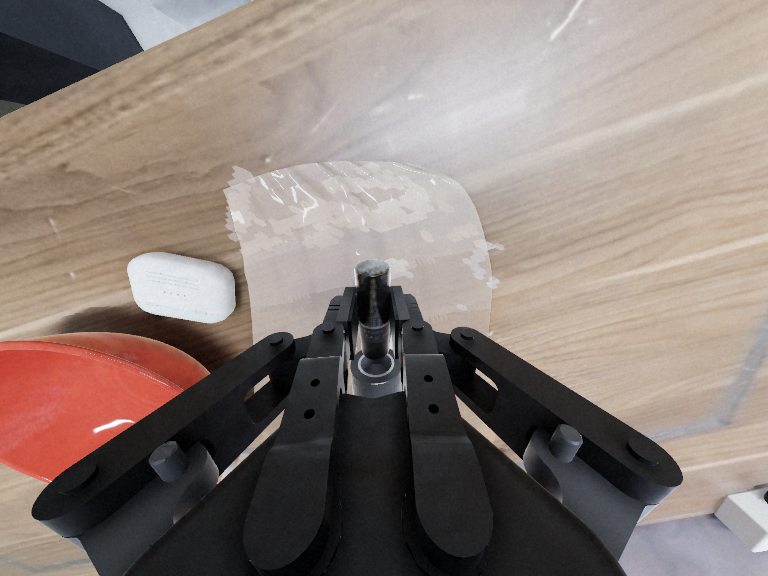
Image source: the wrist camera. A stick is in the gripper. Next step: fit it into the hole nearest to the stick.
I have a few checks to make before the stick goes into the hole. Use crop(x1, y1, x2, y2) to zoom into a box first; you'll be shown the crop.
crop(290, 270, 440, 420)
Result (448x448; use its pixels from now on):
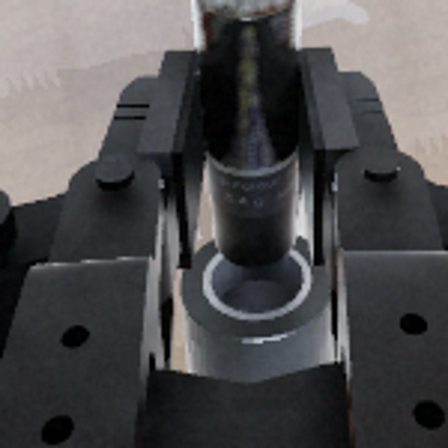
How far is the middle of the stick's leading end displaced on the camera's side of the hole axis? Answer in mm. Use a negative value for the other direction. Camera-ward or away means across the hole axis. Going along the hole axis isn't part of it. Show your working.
Leading end at (255, 237), hole at (257, 277)
Gap along the axis ≈ 7.6 mm
Pushed straight in, it lands at (256, 263)
Its miss has a component of 14.0 px away from the camera
Scale that way ≈ 3.25 px/mm
Offset = 14.0 / 3.25 = 4.3 mm
Answer: -4.3
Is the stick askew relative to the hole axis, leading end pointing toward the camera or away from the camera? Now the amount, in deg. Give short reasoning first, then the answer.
If it were straight, the stick would be seen about 49° from end-on
It's seen about 41° from end-on
Its back end leans 49 - 41 = 8° toward the camera, so its leading end points away from the camera
Answer: Away, 8°
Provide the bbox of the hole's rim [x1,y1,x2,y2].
[210, 245, 303, 313]
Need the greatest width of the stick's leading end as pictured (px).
82 px
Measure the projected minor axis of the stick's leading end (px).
64 px
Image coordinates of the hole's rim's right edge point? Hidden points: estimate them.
(303, 275)
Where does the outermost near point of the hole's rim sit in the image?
(258, 313)
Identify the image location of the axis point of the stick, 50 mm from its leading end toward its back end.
(248, 47)
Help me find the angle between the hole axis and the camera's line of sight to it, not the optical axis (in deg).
46°
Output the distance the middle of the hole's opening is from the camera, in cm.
15.7 cm
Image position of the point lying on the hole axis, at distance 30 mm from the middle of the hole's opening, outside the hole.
(253, 163)
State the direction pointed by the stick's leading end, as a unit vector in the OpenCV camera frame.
[0.00, 0.82, 0.57]
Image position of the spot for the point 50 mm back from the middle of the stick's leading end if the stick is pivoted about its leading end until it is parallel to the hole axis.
(247, 27)
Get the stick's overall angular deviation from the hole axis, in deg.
9°
